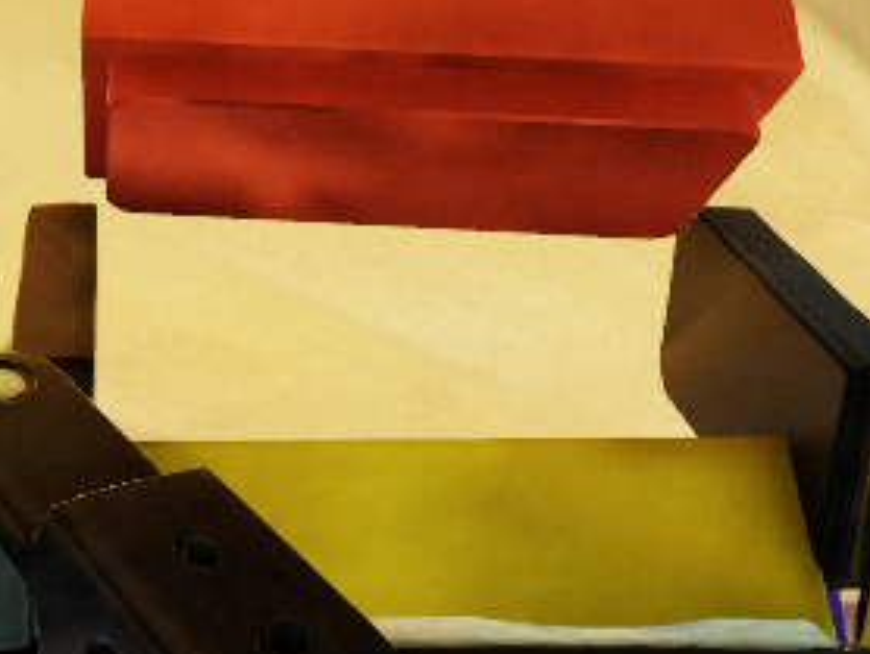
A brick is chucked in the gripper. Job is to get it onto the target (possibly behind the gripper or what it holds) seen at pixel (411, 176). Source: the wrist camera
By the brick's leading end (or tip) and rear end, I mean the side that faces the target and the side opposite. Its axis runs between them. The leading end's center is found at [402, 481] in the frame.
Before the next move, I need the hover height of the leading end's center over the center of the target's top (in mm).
25.2
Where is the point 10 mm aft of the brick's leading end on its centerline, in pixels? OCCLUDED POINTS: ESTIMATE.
[413, 587]
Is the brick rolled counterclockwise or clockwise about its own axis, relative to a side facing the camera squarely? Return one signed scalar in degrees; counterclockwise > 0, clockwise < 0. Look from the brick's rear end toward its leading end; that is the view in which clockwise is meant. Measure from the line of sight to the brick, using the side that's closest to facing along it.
-12
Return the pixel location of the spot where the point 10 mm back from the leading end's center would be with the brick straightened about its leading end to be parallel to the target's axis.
[405, 588]
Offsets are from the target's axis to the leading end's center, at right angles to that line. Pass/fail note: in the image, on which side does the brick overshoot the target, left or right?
Left
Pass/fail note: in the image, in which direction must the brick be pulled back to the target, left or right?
Right
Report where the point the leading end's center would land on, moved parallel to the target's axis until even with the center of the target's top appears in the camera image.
[394, 240]
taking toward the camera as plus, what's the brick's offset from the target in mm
-16.4 mm
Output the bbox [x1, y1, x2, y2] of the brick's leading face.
[74, 435, 793, 520]
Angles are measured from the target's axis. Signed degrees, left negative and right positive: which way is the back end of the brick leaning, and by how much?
+4°
